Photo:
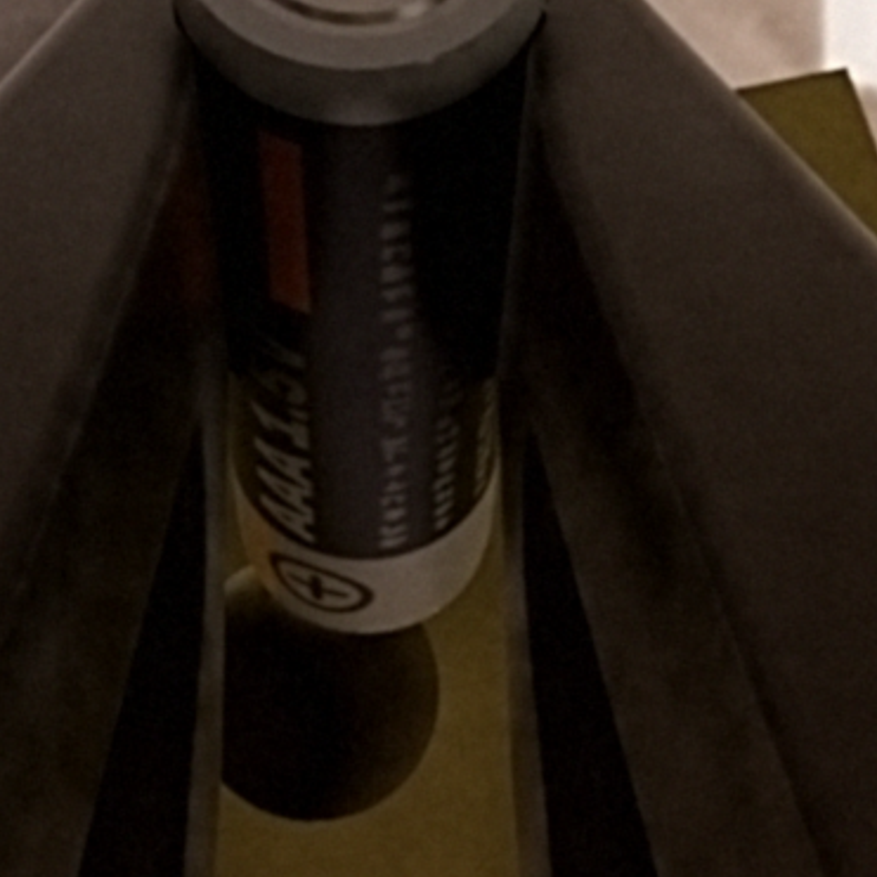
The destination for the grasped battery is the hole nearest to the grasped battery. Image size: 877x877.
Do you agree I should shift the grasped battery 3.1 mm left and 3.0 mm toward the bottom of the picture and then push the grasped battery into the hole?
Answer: No. That move goes the wrong way. Swing the grasped battery's rear end 14.6° right and 9.6° toward the bottom of the picture, pivoting on its leading end. Move the grasped battery 3.1 mm right and 3.0 mm toward the bottom of the picture. Then guide it straight in.
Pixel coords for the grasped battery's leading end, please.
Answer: (364, 524)
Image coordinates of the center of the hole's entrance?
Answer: (311, 684)
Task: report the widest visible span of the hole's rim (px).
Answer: 272
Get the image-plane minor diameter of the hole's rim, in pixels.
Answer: 255
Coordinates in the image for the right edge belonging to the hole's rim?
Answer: (439, 689)
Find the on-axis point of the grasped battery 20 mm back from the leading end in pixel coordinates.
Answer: (362, 301)
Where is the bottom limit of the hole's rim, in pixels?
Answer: (311, 821)
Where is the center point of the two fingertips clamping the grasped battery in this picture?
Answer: (360, 116)
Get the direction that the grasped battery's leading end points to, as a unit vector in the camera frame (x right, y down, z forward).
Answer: [0.03, 0.51, 0.86]
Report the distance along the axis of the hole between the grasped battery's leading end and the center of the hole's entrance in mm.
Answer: 22.6 mm
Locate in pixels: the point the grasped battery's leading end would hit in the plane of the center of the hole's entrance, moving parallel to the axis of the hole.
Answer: (249, 621)
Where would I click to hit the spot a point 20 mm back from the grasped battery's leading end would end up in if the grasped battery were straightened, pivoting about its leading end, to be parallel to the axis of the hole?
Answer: (515, 397)
